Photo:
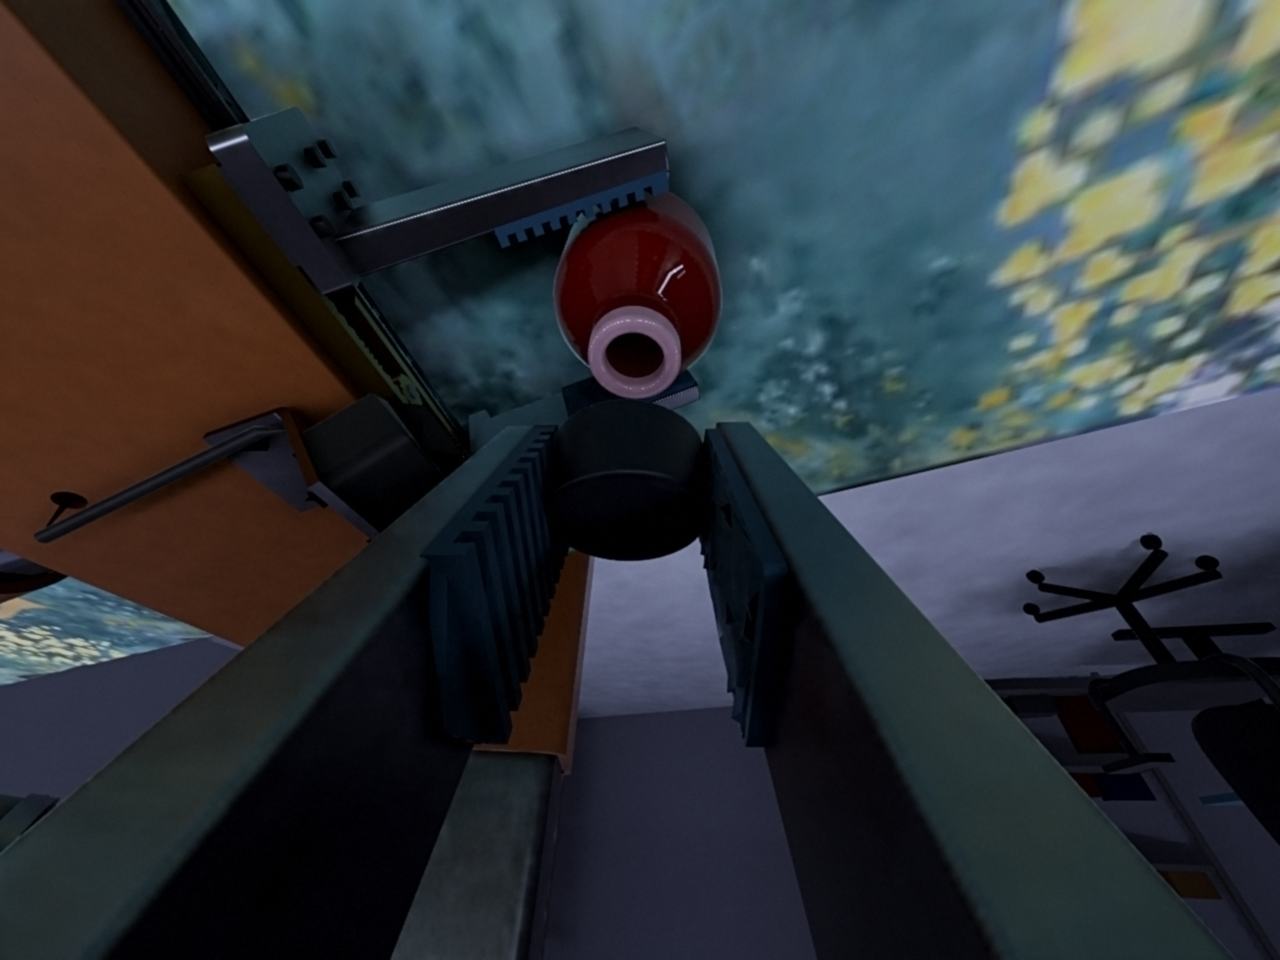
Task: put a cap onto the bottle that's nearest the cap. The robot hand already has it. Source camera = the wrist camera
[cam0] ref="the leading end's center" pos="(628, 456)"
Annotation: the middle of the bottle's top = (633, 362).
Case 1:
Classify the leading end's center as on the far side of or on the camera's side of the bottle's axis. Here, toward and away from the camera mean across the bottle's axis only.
camera's side

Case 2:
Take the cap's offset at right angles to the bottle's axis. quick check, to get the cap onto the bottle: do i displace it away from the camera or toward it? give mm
away from the camera, 4 mm

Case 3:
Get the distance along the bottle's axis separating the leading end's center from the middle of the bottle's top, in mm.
34 mm

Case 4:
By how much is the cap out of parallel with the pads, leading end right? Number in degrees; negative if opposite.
0

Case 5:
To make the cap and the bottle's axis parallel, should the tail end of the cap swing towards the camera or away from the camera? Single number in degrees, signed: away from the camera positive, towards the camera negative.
-2

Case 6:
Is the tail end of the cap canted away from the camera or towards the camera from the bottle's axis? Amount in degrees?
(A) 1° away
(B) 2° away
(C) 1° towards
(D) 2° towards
B

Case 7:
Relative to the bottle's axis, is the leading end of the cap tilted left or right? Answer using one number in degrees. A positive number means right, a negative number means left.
-1

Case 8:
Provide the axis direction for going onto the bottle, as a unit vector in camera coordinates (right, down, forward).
[0.03, -0.75, 0.66]

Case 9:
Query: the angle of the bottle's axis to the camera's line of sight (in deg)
34°

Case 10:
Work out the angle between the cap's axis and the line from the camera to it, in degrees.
48°

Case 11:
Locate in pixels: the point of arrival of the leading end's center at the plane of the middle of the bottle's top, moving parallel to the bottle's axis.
(635, 347)
